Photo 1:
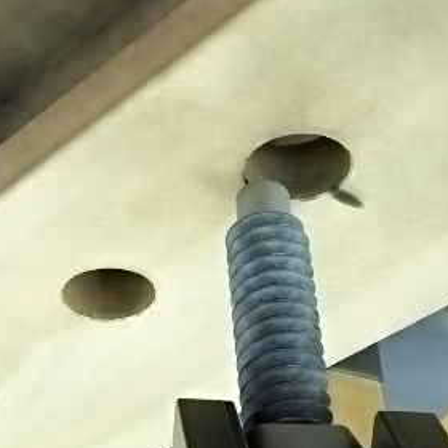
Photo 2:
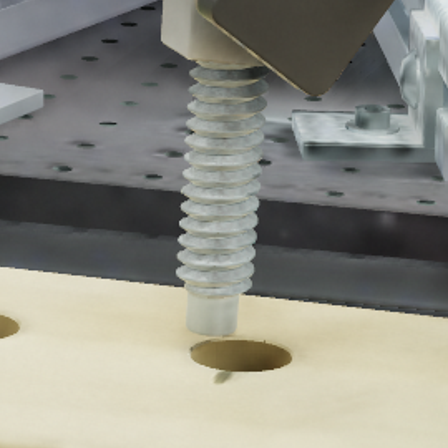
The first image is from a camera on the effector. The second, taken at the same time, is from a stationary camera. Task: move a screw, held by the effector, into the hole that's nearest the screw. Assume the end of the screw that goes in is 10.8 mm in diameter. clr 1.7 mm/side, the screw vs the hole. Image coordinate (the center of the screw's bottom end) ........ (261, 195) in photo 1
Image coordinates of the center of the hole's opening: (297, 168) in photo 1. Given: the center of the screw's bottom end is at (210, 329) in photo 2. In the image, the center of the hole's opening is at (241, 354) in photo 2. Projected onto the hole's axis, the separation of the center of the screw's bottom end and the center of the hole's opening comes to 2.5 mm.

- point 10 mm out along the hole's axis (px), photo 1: (304, 228)
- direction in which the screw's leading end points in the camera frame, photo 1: [0.00, -0.78, 0.63]
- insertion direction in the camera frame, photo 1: [0.00, -0.80, 0.60]
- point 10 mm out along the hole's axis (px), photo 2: (244, 287)
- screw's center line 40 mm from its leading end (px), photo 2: (230, 56)
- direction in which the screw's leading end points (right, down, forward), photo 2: [-0.09, 0.95, 0.29]
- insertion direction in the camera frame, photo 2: [-0.05, 0.95, 0.30]
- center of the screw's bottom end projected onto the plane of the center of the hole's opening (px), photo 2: (210, 346)
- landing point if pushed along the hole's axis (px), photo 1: (260, 180)

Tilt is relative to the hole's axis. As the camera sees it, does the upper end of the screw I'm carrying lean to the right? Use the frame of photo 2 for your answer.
Yes

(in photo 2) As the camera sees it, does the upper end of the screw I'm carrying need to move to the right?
No

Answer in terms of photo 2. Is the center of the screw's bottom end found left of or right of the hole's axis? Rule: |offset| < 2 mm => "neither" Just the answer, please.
left

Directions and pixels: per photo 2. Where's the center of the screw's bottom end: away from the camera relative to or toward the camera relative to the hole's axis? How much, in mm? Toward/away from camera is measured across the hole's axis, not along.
away, 3.2 mm

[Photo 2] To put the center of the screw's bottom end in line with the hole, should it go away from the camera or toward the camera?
toward
